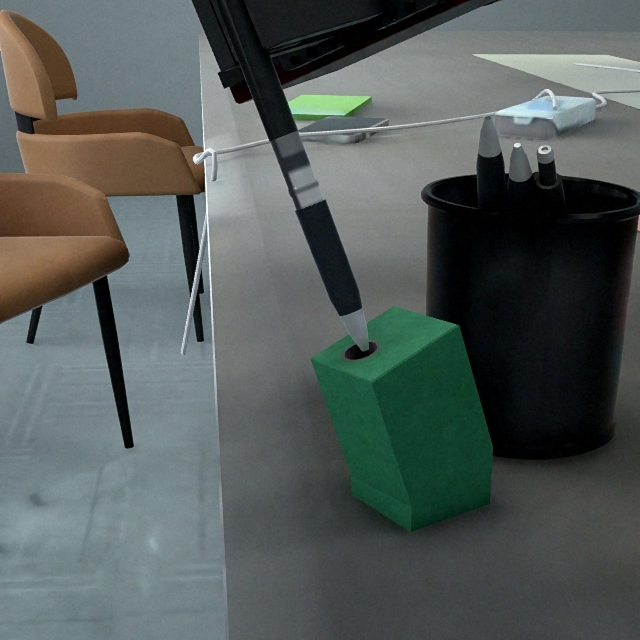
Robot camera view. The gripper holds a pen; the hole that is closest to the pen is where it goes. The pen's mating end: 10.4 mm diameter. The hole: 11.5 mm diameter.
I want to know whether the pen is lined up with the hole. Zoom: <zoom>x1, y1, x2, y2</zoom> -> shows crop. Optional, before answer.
<zoom>310, 250, 460, 400</zoom>
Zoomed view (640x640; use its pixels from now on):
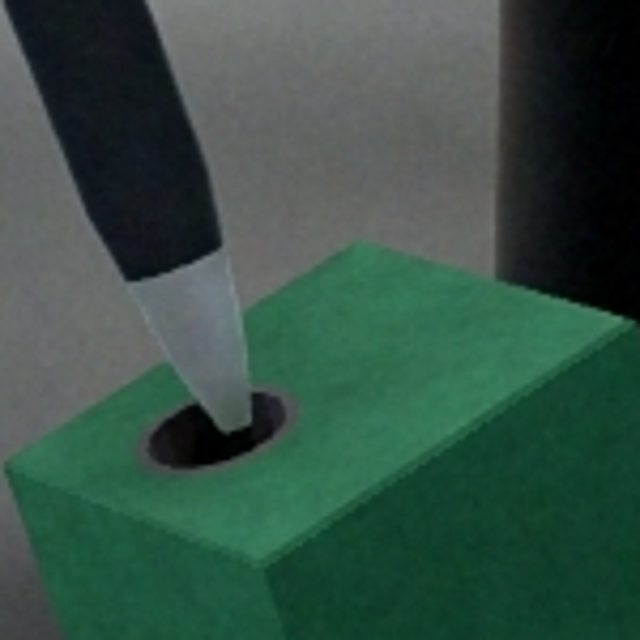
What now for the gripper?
Swing the pen's tail end 3° right and 17° to the near side, pivoting on its leading end. Move the pen 1.6 mm left and 4.6 mm to the far side. Then push it straight in.
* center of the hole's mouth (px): [216, 429]
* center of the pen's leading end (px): [237, 426]
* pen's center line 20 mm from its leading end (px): [147, 191]
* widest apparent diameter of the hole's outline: 147 px
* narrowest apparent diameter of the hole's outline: 65 px
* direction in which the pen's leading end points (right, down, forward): [0.36, 0.92, 0.13]
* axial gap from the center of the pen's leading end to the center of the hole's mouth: 2.0 mm
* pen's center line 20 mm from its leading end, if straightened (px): [166, 206]
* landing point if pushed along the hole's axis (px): [244, 448]
